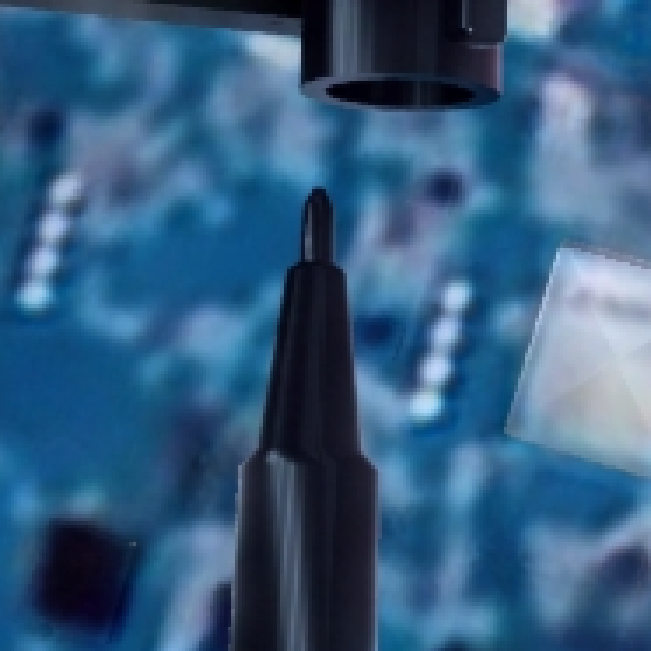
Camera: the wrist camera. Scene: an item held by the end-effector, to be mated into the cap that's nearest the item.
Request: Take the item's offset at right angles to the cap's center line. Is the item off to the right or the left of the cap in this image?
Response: The left
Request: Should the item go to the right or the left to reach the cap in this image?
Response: The right
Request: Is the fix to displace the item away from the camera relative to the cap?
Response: Yes
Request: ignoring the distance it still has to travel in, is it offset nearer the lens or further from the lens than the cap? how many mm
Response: nearer the lens, 2.3 mm
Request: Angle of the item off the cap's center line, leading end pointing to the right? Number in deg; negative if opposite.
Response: -0.4
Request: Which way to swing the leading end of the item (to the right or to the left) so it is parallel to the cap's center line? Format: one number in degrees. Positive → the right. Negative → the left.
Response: 0.4
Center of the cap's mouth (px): (399,91)
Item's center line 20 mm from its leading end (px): (305,564)
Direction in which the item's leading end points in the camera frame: [0.03, -1.00, 0.07]
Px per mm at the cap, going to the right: 18.5
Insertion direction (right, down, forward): [0.03, -1.00, 0.08]
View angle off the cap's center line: 79.0°
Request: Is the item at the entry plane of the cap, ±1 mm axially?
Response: No
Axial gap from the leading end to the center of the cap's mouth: 5.9 mm
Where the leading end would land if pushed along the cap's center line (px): (323,79)
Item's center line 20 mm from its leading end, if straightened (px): (303,563)
